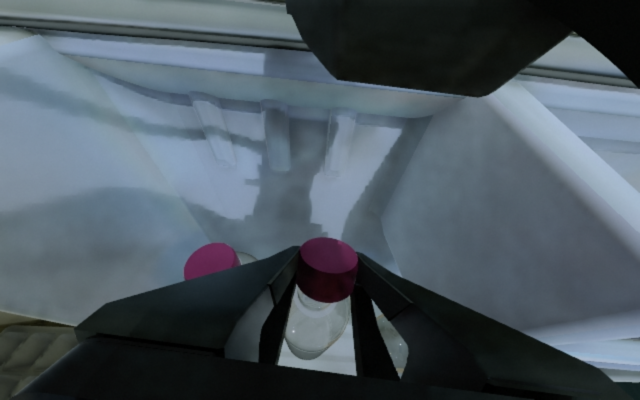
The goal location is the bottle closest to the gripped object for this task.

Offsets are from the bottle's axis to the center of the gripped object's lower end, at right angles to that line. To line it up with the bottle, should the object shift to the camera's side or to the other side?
the other side
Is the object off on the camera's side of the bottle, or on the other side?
the camera's side
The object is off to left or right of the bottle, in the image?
Right
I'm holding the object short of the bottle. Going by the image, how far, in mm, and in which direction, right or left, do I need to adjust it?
3.4 mm, left
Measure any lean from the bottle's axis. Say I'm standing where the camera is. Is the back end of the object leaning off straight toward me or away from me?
Away
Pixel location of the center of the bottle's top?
(316, 286)
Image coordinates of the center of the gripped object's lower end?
(324, 278)
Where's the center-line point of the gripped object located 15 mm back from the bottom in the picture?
(328, 254)
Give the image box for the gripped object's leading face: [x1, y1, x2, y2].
[295, 259, 354, 303]
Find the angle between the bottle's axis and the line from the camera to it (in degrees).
18°
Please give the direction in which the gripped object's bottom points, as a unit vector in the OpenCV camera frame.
[-0.13, 0.93, 0.34]
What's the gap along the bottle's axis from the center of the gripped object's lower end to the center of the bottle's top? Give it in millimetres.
28.1 mm
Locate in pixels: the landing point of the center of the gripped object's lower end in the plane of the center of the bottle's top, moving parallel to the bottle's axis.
(320, 294)
